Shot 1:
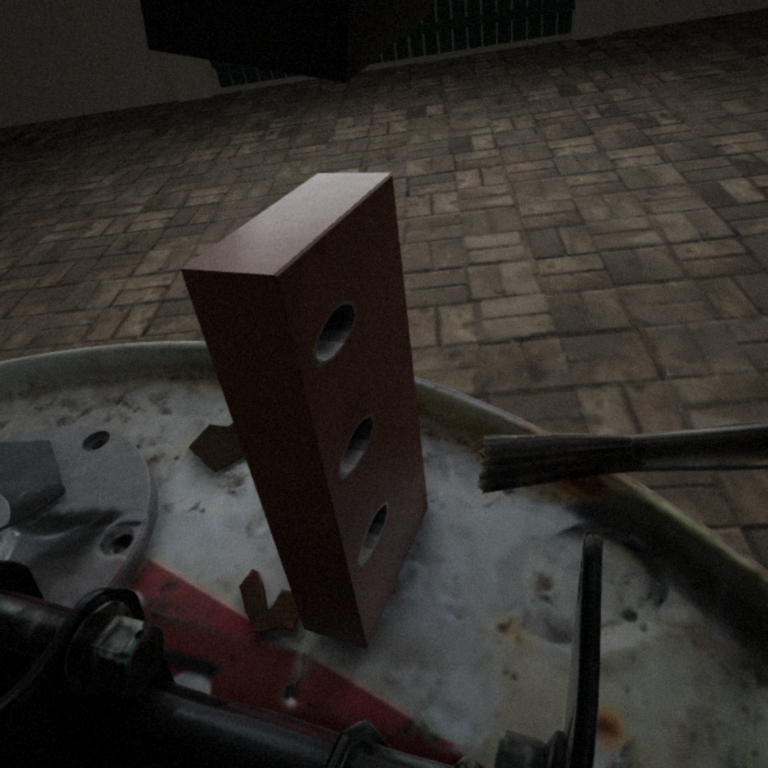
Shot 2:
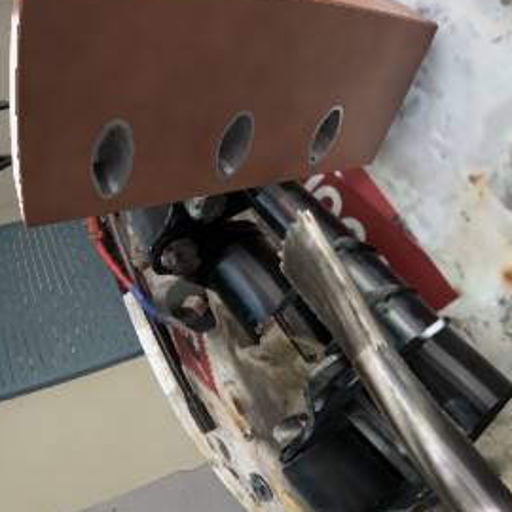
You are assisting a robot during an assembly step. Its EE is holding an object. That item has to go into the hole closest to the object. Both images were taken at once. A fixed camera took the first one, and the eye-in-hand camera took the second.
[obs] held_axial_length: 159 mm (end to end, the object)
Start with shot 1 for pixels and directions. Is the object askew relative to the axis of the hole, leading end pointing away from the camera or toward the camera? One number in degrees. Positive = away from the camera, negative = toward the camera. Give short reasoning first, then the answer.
If it were straight, the object would be seen about 79° from end-on
It's seen about 74° from end-on
Its tail end leans 79 - 74 = 5° toward the camera, so its leading end points away from the camera
So: 5
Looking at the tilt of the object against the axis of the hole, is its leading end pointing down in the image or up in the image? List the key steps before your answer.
Leading end at [479, 463]
30 mm back along its center line: [629, 457]
If it were straight, that would be at [628, 489]
The difference has a component of 31.7 px up in the image
At about 5.11 px/mm, that's 31.7 / 5.11 = 6.2 mm
Its tail end leans asin(6.2 / 30) = 12° that way, so its leading end points down in the image
So: Down
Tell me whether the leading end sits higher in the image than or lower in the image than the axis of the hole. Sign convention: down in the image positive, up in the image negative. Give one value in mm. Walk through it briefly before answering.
Leading end at [479, 463], hole at [357, 444]
Gap along the axis ≈ 30.2 mm
Pushed straight in, it lands at [353, 440]
Its miss has a component of 2.9 px up in the image
Scale that way ≈ 4.24 px/mm
Offset = 2.9 / 4.24 = 0.7 mm
So: -0.7
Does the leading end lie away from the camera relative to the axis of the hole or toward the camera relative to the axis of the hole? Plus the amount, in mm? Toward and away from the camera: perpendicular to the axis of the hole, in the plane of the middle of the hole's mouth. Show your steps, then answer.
Shot 1: leading end at [479, 463], hole at [357, 444]
Shot 2: leading end at [293, 238], hole at [234, 146]
Let g be the gap along the axis, d the offset away from shot 1's camera, and s the offset downward in shot 1
s ≈ -0.7 mm
In shot 1 it looks 26.7 mm out along the axis: 0.92 g + 0.39 d = 26.7
In shot 2 it looks -3.1 mm across the axis (right is positive): 1.0 d + 0.01 s = -3.1
Solving: g = 30.3 mm, d = -3.1 mm
So: Toward, 3.1 mm
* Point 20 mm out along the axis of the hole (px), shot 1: [437, 458]
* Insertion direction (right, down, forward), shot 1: [-0.92, -0.13, 0.36]
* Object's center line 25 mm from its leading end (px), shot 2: [354, 331]
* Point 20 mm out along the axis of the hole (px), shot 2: [278, 198]
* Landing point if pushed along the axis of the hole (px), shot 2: [223, 153]
